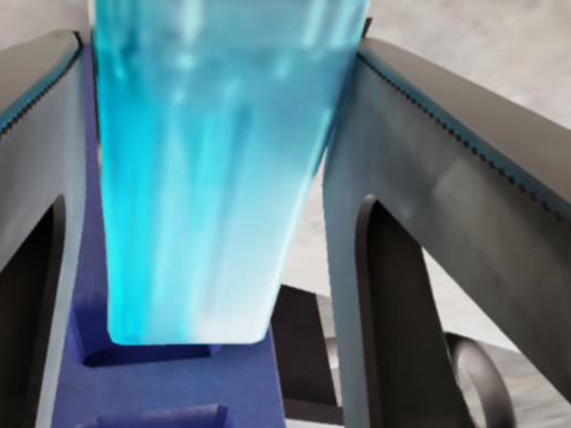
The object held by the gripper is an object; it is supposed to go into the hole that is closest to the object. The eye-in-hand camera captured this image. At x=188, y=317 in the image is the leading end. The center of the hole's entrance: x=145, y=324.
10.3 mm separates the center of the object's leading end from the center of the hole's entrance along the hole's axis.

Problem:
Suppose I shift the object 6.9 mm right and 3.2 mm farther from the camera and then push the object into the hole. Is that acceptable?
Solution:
Not yet. That move goes the wrong way. Tilt the object's back end 6 degrees closer to the camera, pivoting on its leading end. Twist it 3 degrees counterclockwise, as seen from its back end. Shift the object 6.9 mm left and 3.2 mm farther from the camera. Then push it straight in.

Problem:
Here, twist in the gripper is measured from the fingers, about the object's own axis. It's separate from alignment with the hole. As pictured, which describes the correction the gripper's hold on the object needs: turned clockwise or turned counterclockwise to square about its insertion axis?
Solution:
It needs to be turned clockwise.

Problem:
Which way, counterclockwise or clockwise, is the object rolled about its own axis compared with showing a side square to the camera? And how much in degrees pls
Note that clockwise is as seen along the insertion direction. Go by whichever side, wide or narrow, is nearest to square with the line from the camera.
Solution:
counterclockwise, 6 degrees
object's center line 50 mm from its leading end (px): x=205, y=72
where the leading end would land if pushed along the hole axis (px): x=186, y=342
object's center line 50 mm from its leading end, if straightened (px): x=203, y=112
